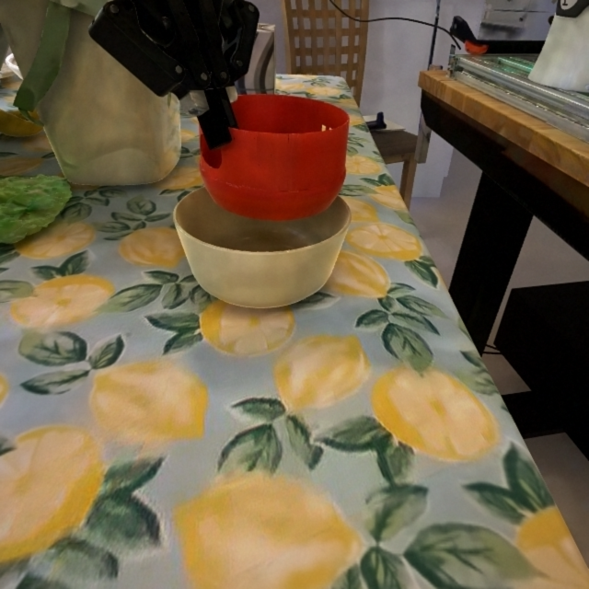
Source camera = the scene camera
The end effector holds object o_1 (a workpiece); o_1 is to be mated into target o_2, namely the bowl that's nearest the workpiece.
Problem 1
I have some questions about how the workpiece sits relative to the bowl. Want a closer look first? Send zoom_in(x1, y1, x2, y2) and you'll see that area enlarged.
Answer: zoom_in(110, 40, 460, 390)
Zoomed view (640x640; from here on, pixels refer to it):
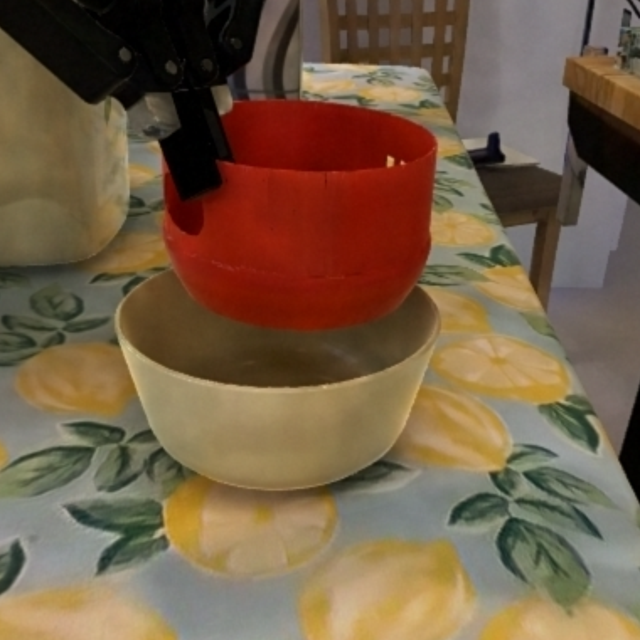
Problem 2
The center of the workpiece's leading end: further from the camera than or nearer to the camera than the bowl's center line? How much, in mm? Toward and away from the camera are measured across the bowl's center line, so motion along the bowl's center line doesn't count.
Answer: Further, 28 mm
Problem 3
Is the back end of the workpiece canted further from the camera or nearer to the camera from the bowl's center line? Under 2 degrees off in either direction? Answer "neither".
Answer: neither
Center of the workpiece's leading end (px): (297, 281)
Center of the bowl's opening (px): (279, 310)
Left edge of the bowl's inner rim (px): (121, 308)
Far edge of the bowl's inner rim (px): (281, 252)
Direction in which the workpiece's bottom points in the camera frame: [-0.05, 0.82, 0.57]
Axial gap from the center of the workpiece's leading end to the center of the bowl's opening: 2 mm
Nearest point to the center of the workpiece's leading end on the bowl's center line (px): (279, 306)
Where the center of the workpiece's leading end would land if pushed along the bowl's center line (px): (297, 285)
